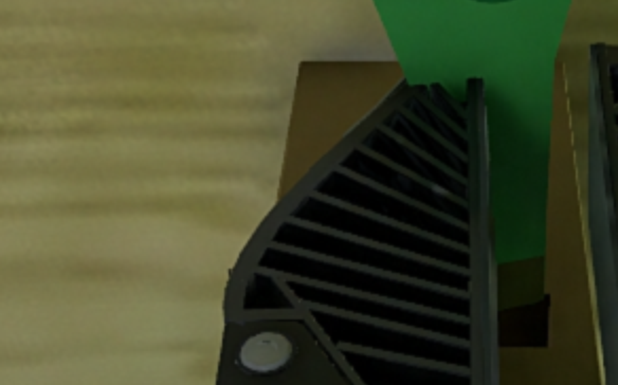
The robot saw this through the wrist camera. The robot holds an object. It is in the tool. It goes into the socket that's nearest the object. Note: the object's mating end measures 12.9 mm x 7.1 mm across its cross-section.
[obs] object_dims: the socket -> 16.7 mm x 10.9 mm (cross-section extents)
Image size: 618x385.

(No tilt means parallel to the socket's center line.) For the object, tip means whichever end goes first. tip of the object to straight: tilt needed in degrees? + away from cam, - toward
-10°
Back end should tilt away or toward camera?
away
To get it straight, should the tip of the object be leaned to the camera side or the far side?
Lean it 10° to the camera side.
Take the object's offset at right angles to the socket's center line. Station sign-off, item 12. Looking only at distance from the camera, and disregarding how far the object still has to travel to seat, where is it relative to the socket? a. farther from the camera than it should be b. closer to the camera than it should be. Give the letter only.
b
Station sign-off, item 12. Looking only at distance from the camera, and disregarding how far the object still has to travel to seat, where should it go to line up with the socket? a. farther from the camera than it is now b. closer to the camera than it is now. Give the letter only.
a
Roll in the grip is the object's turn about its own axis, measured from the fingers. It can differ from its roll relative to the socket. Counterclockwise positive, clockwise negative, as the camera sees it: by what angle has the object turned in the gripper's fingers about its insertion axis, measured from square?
8°
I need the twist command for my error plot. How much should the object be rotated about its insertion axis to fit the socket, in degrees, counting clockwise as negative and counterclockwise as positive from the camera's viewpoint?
-8°
